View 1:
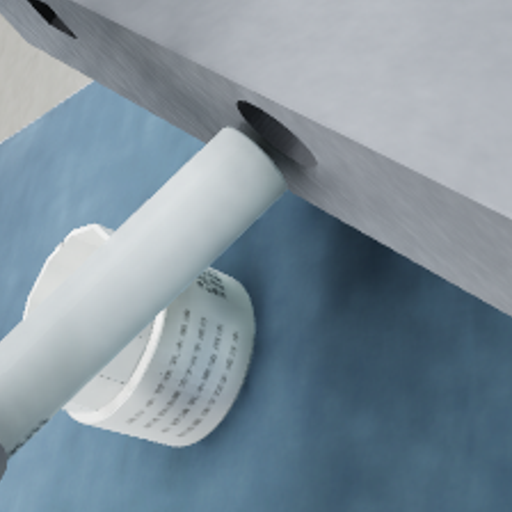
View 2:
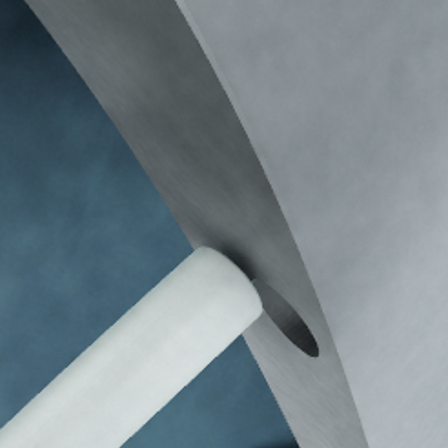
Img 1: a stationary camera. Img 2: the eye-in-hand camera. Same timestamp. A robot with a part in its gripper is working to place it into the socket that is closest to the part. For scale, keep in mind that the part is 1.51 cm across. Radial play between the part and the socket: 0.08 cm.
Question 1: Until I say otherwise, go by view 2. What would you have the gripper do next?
Tilt the part's back end 2 deg toward the top of the picture and 7 deg further from the camera, pivoting on its leading end. Shift the part 11 mm toward the bottom of the picture. Then slide it straight in.
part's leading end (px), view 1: (256, 157)
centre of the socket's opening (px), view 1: (276, 134)
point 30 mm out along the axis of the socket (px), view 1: (159, 277)
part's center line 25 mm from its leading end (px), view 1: (152, 258)
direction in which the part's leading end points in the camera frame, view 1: [0.72, -0.69, 0.10]
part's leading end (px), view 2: (230, 279)
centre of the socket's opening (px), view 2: (285, 318)
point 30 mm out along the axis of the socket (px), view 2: (151, 432)
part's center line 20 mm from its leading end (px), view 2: (146, 357)
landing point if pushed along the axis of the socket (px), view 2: (243, 269)
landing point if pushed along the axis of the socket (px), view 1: (267, 144)
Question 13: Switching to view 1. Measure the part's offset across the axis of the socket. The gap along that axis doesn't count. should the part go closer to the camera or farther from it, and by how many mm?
closer to the camera, 11 mm
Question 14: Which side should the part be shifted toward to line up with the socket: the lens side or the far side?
the lens side
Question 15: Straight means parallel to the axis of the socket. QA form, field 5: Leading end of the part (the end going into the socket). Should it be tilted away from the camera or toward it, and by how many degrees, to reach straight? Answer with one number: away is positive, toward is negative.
-2°
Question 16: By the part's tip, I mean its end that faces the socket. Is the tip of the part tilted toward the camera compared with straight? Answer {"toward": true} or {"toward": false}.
{"toward": false}
